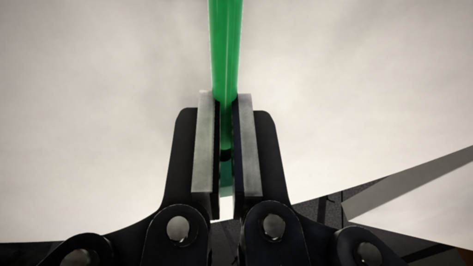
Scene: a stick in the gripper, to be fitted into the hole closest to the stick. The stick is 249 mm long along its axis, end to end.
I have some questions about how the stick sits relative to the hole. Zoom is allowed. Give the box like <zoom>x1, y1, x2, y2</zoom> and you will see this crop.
<zoom>180, 80, 280, 180</zoom>
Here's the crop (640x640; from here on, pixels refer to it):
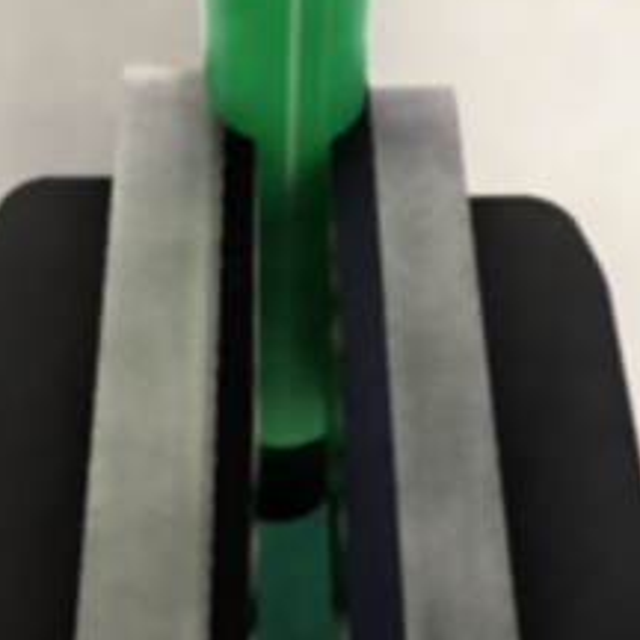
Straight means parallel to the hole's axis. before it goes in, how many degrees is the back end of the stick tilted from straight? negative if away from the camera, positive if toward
-16°
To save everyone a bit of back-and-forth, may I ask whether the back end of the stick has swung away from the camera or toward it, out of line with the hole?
Away
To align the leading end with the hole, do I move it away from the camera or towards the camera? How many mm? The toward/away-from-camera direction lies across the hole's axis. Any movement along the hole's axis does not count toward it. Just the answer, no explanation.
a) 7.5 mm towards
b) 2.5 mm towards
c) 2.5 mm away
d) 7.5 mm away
c
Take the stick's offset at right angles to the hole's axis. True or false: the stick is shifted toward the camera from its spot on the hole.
True
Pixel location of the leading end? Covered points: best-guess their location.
(283, 395)
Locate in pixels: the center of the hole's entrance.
(275, 462)
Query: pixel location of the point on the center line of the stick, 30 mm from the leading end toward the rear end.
(294, 34)
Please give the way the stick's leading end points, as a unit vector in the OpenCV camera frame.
[-0.06, 0.61, 0.79]
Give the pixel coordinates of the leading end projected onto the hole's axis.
(277, 359)
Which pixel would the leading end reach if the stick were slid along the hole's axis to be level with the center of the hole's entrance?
(280, 492)
